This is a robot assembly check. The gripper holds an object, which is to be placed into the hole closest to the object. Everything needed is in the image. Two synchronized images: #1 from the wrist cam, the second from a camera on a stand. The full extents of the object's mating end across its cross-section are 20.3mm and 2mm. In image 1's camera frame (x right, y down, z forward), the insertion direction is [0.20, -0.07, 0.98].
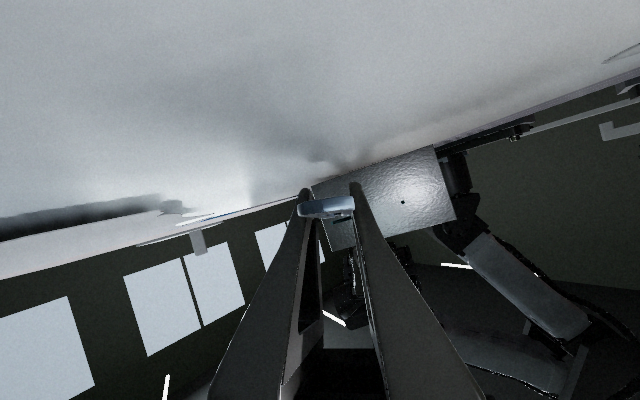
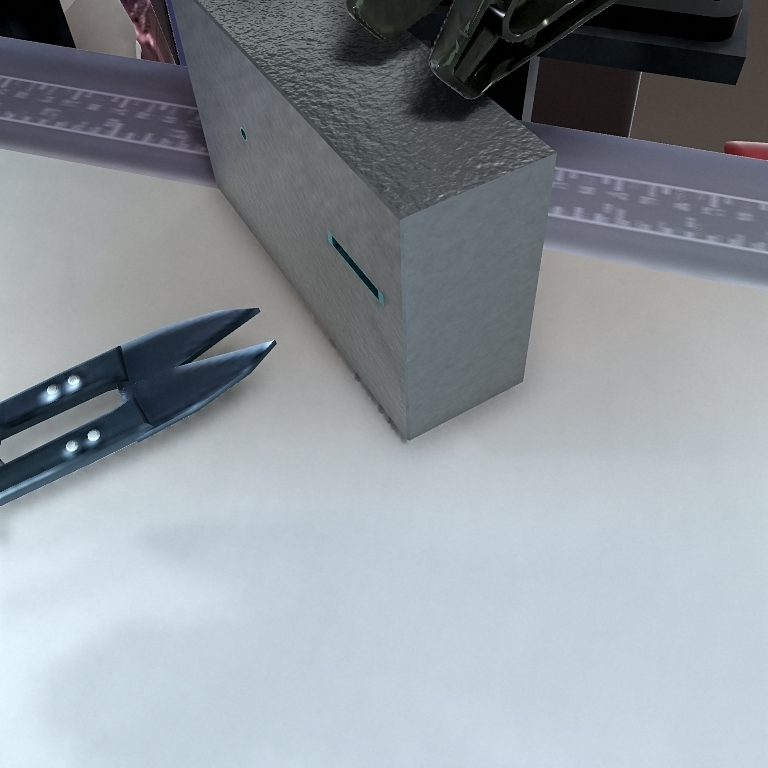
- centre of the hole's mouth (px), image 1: [342, 220]
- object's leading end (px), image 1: [340, 214]
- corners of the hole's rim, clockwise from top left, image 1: [332, 221], [352, 215], [353, 218], [333, 224]
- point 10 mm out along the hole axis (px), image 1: [341, 221]
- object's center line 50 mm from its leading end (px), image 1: [336, 212]
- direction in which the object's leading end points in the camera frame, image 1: [0.15, 0.10, 0.98]
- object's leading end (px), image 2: [267, 325]
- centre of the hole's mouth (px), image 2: [354, 266]
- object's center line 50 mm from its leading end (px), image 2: [64, 424]
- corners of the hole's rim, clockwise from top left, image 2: [331, 235], [378, 290], [378, 300], [332, 245]
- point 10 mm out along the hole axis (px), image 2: [315, 283]
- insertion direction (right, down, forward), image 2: [0.86, -0.42, 0.29]
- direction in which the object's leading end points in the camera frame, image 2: [0.89, -0.45, 0.11]
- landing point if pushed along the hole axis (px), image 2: [352, 287]
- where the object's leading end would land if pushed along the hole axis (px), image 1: [342, 211]

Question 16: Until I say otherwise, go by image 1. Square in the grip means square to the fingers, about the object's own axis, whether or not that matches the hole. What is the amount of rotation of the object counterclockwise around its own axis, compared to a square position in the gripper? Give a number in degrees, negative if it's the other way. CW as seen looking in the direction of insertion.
3

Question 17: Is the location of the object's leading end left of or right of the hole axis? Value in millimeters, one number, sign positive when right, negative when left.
-0.7

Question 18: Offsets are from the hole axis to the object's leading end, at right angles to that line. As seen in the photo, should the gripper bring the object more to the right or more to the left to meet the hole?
It should bring it more to the right.

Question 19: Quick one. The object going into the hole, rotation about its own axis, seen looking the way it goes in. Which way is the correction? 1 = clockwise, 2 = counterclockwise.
2

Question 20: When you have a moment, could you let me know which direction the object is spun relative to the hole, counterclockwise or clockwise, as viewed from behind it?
Clockwise

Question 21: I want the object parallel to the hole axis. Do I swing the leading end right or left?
right

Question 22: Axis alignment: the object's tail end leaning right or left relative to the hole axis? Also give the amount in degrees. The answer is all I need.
right, 3°

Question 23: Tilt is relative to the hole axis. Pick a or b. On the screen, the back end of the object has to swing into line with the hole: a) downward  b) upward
a

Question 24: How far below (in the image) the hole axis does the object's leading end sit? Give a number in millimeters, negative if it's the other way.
-8.7

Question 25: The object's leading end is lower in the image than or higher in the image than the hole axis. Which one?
higher

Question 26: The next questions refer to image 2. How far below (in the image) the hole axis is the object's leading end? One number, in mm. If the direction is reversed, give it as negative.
4.2

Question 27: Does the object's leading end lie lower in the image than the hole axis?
yes
